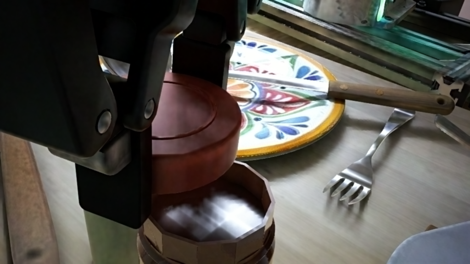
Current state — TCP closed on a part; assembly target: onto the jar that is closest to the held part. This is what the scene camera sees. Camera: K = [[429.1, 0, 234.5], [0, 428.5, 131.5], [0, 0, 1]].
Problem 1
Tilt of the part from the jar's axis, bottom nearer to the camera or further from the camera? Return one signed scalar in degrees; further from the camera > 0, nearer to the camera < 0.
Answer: +1
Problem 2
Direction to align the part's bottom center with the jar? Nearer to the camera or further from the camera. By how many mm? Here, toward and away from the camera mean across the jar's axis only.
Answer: nearer, 8.3 mm
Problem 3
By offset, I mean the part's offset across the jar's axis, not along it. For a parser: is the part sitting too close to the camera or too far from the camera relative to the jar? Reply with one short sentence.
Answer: It is too far from the camera.
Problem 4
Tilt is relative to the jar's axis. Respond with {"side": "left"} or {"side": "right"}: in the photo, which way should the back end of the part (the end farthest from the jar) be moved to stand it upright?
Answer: {"side": "left"}
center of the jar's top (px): (208, 194)
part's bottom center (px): (160, 142)
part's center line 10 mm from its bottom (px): (160, 118)
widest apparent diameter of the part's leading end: 159 px
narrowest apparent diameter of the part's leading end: 92 px
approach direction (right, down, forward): [-0.06, 0.83, 0.55]
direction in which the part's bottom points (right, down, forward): [-0.10, 0.82, 0.56]
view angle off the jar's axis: 48°
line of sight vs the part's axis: 54°
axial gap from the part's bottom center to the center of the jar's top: 18.1 mm
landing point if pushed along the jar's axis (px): (162, 181)
